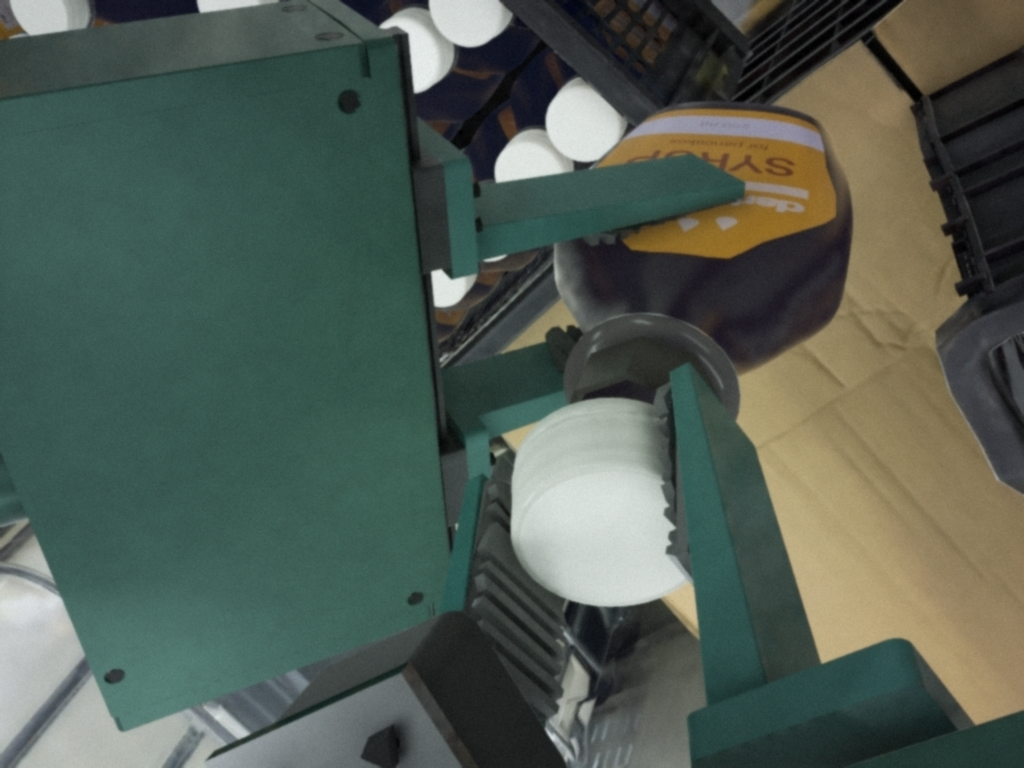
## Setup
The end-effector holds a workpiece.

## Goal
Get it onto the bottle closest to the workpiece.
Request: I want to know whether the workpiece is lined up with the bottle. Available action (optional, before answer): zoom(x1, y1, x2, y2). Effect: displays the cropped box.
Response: zoom(450, 290, 740, 580)
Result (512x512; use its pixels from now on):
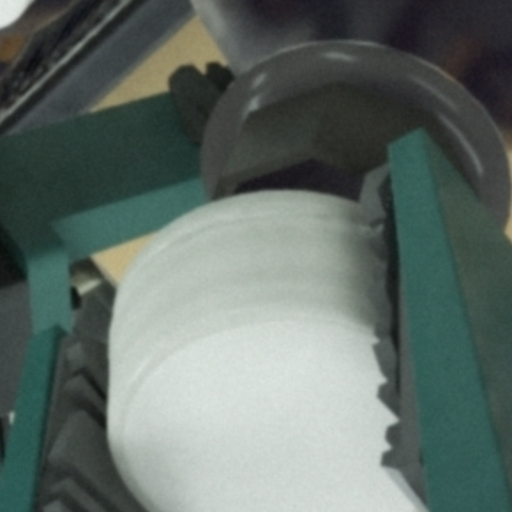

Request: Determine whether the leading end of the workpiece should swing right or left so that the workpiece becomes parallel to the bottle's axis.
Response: Right

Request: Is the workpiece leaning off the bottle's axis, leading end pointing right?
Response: No

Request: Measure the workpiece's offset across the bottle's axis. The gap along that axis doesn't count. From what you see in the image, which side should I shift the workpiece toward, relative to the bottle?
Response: The right

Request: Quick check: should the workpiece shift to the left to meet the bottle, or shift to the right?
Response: It should shift to the right.

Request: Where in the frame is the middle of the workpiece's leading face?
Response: (280, 320)

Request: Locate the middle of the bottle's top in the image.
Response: (324, 263)

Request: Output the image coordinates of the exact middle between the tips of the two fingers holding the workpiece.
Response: (277, 314)

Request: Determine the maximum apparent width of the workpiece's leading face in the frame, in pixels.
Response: 337 px

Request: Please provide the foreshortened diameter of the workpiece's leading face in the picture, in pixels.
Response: 252 px

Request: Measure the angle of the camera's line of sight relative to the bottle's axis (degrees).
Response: 38°

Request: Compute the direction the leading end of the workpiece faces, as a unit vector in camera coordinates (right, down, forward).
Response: [0.05, -0.59, 0.80]

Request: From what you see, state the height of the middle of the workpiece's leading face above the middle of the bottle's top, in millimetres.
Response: 12.2 mm

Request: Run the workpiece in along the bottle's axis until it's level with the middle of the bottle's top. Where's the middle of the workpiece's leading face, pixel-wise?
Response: (305, 256)
